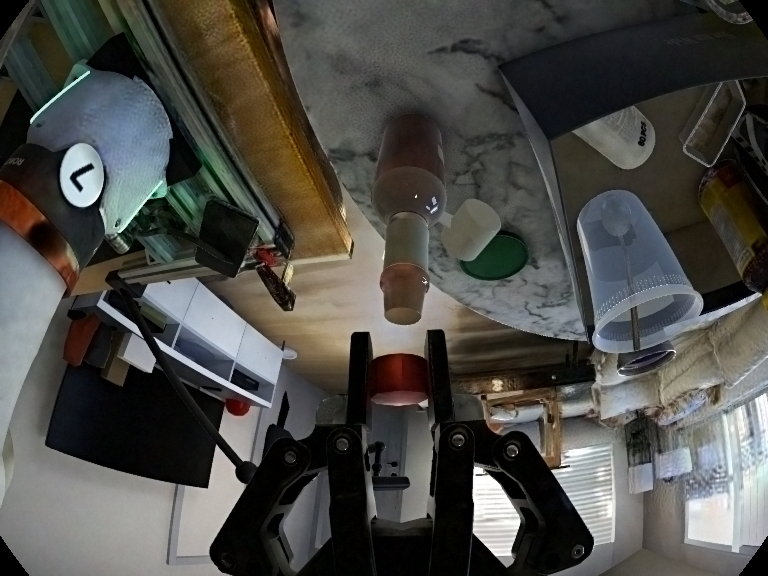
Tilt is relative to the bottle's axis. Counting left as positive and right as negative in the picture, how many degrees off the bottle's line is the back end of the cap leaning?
-5°
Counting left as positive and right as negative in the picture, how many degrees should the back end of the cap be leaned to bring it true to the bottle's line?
5°
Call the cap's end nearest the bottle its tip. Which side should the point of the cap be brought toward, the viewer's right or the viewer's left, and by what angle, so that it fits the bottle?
The viewer's right, 5°
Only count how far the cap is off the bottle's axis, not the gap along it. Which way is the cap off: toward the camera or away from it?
Toward the camera, 11 mm.
